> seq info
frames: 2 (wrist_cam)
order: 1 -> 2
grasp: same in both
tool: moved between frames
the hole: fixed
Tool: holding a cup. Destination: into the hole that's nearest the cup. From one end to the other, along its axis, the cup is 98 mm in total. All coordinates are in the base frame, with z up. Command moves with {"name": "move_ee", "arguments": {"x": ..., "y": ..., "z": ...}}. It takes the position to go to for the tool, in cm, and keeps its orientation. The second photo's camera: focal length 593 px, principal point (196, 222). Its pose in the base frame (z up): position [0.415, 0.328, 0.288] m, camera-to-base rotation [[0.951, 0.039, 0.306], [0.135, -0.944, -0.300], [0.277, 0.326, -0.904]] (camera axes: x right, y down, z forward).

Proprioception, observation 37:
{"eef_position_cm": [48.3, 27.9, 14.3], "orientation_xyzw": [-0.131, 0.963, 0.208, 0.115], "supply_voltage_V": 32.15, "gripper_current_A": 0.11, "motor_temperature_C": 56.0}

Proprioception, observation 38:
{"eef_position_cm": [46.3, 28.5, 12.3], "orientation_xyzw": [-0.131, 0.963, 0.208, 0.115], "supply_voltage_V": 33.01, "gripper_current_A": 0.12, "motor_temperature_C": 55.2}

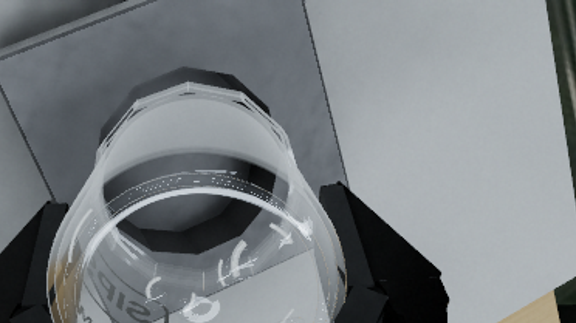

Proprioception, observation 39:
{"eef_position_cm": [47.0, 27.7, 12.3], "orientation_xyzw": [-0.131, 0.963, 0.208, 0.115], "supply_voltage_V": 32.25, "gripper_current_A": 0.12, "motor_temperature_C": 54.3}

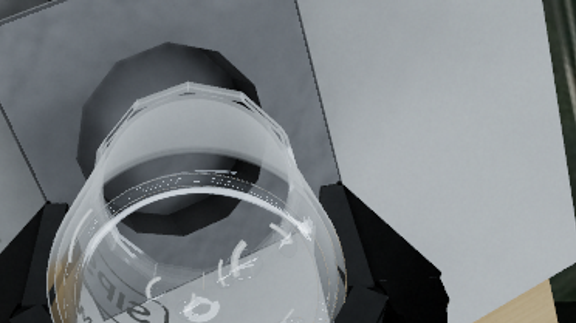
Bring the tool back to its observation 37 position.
{"name": "move_ee", "arguments": {"x": 48.3, "y": 27.9, "z": 14.3}}
